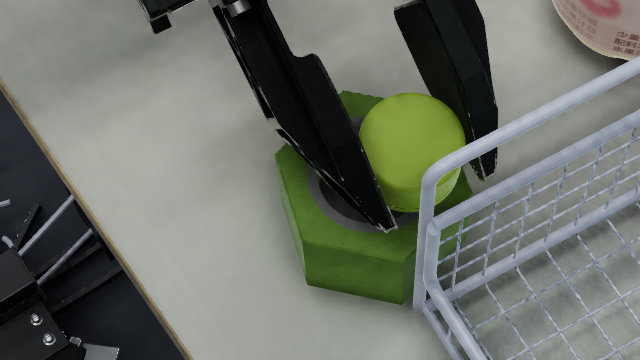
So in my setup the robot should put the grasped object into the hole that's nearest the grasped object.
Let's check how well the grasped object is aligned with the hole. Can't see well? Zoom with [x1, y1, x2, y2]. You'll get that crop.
[280, 50, 590, 360]
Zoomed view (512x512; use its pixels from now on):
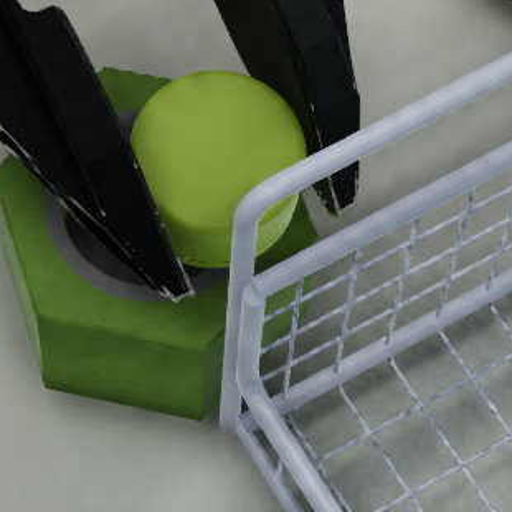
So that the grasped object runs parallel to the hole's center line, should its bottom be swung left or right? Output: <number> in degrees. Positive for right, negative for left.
+3
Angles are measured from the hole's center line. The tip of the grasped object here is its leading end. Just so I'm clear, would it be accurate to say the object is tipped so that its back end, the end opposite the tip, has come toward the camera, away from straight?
Yes
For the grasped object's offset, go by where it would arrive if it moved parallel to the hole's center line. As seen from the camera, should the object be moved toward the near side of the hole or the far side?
near
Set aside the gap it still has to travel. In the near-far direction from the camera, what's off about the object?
It's too far from the camera.
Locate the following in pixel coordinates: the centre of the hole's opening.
(152, 202)
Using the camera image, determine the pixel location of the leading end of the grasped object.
(210, 187)
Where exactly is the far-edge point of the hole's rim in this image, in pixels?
(155, 122)
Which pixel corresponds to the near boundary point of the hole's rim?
(150, 285)
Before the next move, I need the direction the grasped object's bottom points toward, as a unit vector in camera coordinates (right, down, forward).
[-0.01, 0.33, 0.94]
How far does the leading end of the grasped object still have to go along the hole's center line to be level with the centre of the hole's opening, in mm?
5.0 mm
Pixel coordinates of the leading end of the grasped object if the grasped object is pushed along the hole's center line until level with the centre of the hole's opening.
(209, 200)
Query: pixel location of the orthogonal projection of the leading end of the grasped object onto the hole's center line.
(152, 189)
